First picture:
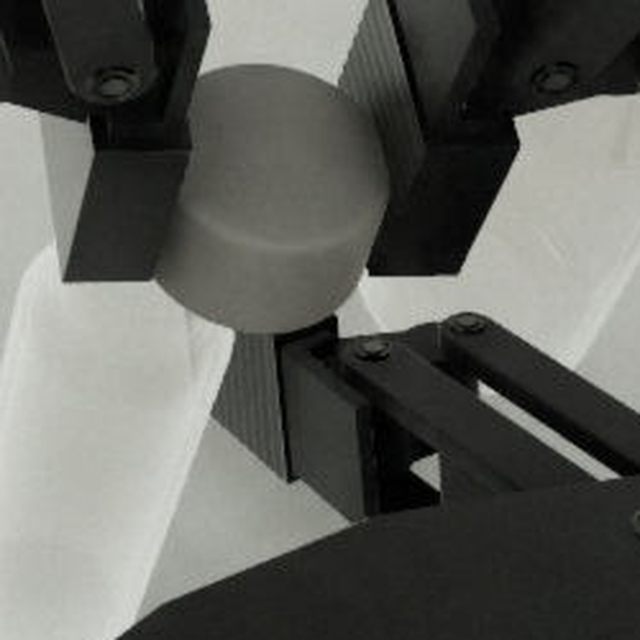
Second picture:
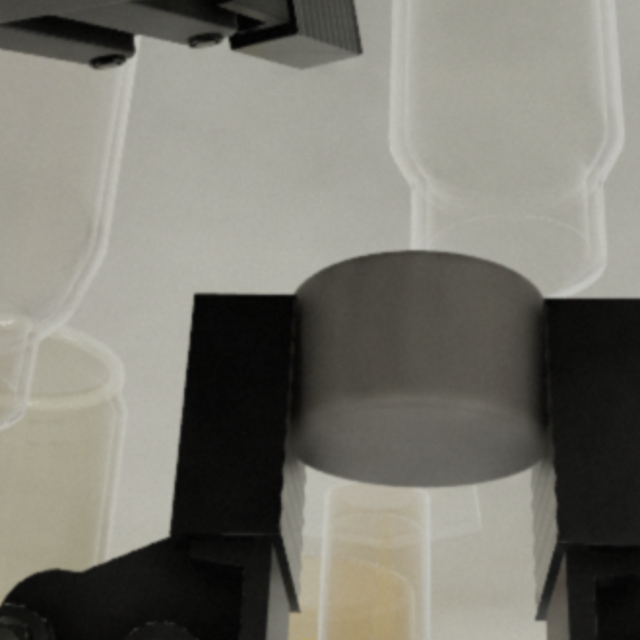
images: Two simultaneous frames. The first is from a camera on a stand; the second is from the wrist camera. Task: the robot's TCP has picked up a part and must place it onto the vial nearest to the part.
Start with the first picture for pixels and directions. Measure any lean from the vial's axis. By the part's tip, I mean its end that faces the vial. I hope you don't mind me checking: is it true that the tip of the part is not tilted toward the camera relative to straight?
No
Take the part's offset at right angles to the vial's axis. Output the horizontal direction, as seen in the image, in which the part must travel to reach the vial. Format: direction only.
left
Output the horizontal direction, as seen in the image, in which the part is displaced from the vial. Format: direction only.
right
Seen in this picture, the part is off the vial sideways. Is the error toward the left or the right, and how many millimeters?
Toward the right, 8.4 mm
